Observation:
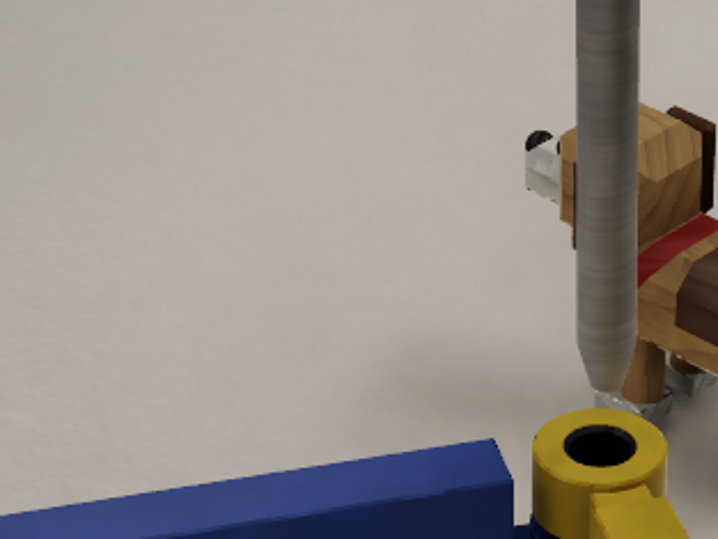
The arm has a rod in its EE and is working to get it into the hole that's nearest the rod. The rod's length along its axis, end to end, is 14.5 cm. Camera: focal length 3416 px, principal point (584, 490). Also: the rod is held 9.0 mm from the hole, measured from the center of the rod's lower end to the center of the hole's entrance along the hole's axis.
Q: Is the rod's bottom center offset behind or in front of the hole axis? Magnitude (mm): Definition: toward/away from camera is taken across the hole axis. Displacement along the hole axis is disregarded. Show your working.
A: Bottom at (606, 382), hole at (600, 445)
Gap along the axis ≈ 9.0 mm
Pushed straight in, it lands at (604, 454)
Its miss has a component of 9.3 px toward the viewer
Scale that way ≈ 5.65 px/mm
Offset = 9.3 / 5.65 = 1.6 mm
So: In front, 1.6 mm
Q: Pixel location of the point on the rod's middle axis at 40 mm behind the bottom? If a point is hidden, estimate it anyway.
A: (607, 30)
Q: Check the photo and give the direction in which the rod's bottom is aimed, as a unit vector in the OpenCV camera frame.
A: [0.00, 0.81, 0.58]
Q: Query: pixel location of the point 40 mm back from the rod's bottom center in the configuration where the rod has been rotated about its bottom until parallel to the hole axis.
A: (614, 31)
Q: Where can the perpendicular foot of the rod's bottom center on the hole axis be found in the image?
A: (601, 373)
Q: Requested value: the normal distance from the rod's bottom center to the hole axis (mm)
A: 1.7 mm
